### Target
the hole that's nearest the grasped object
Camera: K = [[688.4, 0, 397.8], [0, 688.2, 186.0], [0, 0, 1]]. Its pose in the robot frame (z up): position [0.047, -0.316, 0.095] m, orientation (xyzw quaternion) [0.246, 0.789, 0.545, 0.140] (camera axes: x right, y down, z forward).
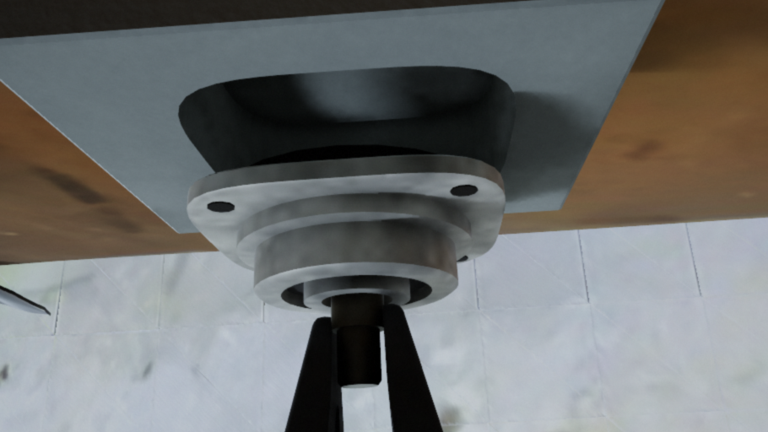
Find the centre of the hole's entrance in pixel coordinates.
x=356, y=150

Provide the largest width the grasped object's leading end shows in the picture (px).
264 px

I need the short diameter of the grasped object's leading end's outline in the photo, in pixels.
96 px

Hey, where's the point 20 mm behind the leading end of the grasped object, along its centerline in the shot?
x=357, y=300

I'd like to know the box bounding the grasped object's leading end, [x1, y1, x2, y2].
[220, 144, 484, 240]

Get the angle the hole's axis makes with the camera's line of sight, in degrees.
65°

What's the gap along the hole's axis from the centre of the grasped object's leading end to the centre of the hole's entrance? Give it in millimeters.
7.5 mm

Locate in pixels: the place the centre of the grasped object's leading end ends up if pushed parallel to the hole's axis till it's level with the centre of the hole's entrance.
x=353, y=166

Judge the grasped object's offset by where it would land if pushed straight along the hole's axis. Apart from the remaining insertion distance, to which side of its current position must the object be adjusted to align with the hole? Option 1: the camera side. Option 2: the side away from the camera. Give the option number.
1

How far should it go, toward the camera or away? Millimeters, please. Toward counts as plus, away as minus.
+7.6 mm

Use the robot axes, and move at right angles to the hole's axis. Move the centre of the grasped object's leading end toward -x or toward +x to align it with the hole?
-x

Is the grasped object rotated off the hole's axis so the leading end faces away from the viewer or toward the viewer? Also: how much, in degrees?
Away, 1°

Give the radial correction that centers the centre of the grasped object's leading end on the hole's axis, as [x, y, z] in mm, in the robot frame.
[-5.0, -5.8, 0.0]

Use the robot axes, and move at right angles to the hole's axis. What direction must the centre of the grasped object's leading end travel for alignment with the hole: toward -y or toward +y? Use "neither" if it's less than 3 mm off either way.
-y

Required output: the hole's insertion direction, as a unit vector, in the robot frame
[0.00, 0.00, -1.00]

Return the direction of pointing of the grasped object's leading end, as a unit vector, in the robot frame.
[0.01, 0.01, -1.00]
